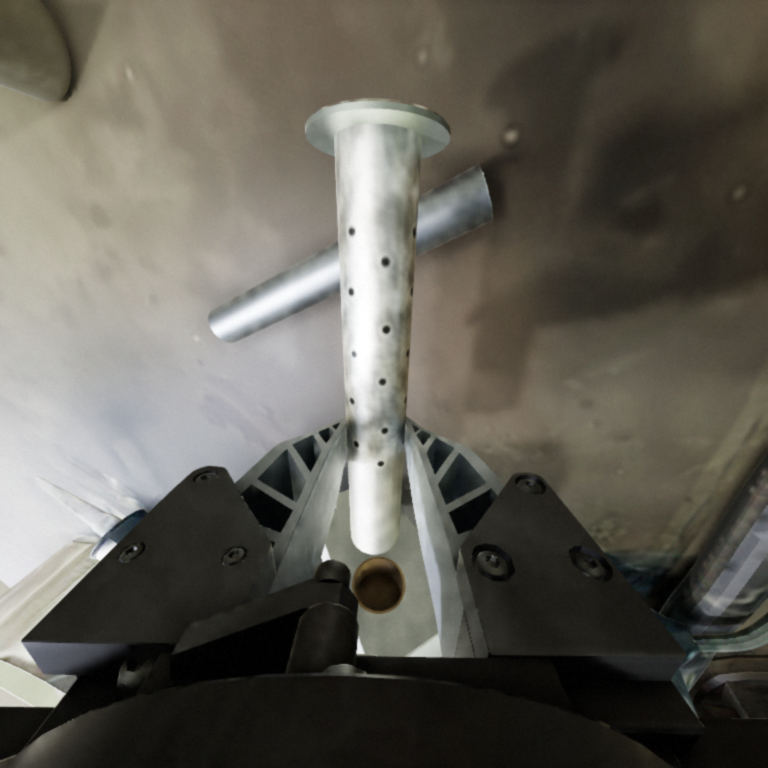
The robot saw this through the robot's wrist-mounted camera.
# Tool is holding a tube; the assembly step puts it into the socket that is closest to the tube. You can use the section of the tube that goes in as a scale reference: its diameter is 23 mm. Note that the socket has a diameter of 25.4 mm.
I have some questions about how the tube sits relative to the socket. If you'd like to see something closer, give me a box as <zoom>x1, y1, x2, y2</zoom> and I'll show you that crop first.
<zoom>200, 360, 550, 710</zoom>
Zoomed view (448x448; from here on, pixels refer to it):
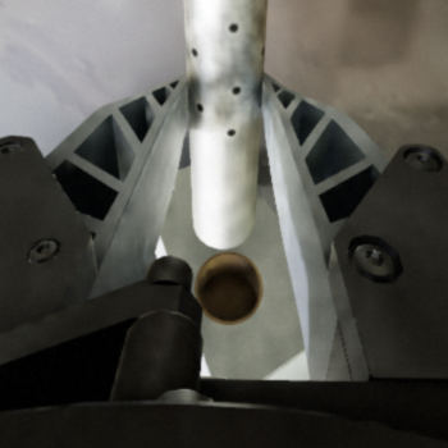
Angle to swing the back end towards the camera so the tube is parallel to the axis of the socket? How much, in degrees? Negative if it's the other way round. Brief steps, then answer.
If it were straight, the tube would be seen about 36° from end-on
It's seen about 38° from end-on
Its back end leans 38 - 36 = 2° further from the camera, so its leading end points nearer to the camera
Answer: 2
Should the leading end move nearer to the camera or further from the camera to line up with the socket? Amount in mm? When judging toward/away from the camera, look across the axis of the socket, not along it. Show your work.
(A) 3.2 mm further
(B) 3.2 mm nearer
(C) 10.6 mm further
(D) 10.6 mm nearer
Leading end at (224,220), socket at (228,285)
Gap along the axis ≈ 35.2 mm
Pushed straight in, it lands at (222,276)
Its miss has a component of 8.3 px further from the camera
Scale that way ≈ 2.57 px/mm
Offset = 8.3 / 2.57 = 3.2 mm
Answer: B
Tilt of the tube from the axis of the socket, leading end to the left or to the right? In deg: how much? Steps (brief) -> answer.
Leading end at (224,220)
50 mm back along its center line: (225,110)
If it were straight, that would be at (228,113)
The difference has a component of 3.4 px to the left
At about 3.17 px/mm, that's 3.4 / 3.17 = 1.1 mm
Its back end leans asin(1.1 / 50) = 1° that way, so its leading end points to the right
Answer: Right, 1°
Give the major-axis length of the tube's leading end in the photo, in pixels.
62 px
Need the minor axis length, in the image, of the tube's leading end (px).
54 px
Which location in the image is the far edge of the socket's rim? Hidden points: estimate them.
(230,254)
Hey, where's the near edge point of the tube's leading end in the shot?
(222,249)
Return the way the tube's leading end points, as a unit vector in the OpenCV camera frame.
[-0.02, 0.91, 0.41]
